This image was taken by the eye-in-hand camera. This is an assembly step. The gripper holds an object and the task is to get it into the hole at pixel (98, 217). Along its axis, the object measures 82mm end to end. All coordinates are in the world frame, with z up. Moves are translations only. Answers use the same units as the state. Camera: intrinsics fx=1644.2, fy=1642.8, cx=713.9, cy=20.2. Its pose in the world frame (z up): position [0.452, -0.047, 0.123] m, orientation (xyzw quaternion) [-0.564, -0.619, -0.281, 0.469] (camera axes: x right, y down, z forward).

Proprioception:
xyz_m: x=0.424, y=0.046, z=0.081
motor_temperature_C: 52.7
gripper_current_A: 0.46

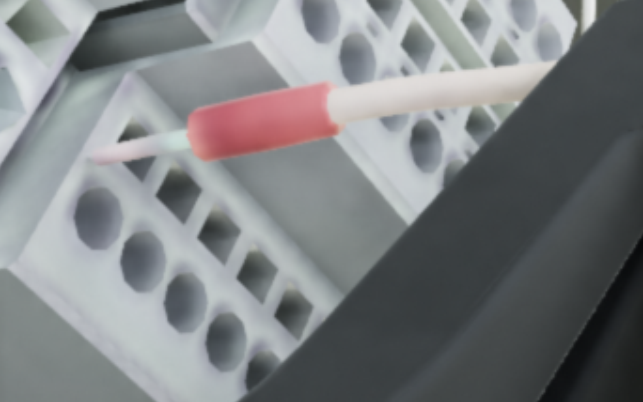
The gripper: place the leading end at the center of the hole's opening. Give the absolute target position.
x=0.428, y=0.047, z=0.080

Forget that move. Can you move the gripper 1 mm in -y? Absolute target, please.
x=0.424, y=0.045, z=0.081
